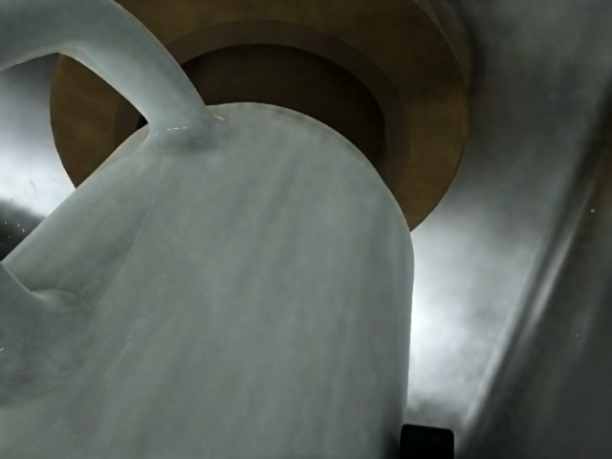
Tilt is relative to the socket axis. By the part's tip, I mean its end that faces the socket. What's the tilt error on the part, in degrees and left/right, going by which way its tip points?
15° right

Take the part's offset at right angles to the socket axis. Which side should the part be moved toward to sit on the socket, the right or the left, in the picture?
left

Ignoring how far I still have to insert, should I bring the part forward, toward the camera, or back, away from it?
I should bring it back.

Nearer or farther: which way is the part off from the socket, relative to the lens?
Nearer

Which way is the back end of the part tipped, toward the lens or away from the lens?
Toward the lens

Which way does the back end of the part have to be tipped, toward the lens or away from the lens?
Away from the lens

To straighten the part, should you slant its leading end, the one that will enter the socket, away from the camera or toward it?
toward
